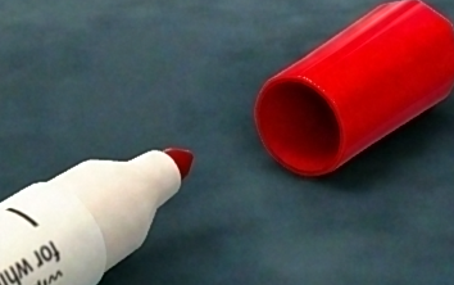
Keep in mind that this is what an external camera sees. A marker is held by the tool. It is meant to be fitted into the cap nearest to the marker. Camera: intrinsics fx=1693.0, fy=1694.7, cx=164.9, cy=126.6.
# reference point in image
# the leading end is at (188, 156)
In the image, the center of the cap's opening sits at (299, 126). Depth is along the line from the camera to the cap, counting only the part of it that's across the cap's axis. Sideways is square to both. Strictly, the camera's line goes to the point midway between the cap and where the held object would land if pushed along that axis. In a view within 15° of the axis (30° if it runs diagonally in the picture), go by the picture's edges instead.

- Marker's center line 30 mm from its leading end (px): (39, 250)
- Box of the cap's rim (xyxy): [259, 81, 340, 170]
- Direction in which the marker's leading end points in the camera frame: [0.60, -0.36, 0.71]
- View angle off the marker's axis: 45°
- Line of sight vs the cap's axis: 41°
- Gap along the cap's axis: 1.85 cm
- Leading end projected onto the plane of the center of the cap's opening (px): (268, 106)
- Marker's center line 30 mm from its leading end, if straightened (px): (38, 250)
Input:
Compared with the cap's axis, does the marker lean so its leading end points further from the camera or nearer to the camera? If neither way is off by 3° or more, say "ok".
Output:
ok
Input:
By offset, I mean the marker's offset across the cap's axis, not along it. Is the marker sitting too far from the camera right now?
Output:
Yes
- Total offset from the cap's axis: 0.55 cm
